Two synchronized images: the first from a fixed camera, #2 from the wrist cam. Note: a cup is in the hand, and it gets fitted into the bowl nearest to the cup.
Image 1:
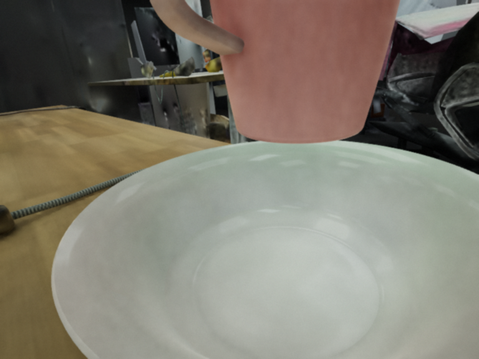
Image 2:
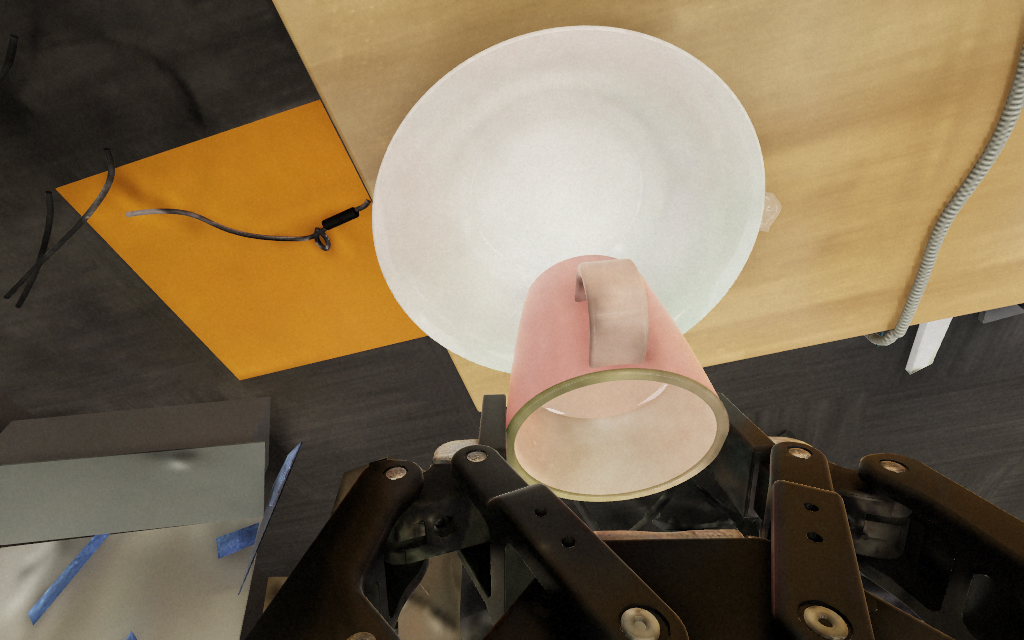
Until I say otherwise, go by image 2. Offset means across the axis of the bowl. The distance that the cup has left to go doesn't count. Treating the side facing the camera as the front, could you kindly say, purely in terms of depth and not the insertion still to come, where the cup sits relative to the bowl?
Behind it

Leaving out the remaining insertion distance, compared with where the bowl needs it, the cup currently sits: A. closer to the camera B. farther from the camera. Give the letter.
B

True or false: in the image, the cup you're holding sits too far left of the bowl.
False

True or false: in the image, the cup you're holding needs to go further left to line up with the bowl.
True

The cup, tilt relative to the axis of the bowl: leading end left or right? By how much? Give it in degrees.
Right, 1°

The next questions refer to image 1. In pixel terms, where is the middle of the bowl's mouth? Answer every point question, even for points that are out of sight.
(279, 190)

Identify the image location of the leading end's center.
(297, 128)

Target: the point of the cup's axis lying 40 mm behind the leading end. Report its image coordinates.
(300, 16)

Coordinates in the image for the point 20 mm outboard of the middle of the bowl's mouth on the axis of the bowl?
(277, 142)

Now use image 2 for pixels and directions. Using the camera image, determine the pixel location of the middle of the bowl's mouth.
(566, 246)

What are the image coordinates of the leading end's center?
(585, 304)

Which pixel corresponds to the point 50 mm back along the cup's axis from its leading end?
(605, 403)

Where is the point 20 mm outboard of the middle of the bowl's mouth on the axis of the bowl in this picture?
(572, 274)

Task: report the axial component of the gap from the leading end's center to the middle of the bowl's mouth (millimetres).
22.1 mm

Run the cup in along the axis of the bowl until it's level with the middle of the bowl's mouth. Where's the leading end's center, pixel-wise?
(578, 272)

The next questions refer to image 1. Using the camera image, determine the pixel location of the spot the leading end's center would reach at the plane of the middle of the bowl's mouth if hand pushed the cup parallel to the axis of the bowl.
(297, 178)

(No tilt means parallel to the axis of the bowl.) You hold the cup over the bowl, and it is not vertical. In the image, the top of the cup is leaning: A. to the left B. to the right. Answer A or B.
B

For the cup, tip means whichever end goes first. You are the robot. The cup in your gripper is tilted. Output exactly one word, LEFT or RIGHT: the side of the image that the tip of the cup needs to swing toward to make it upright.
RIGHT
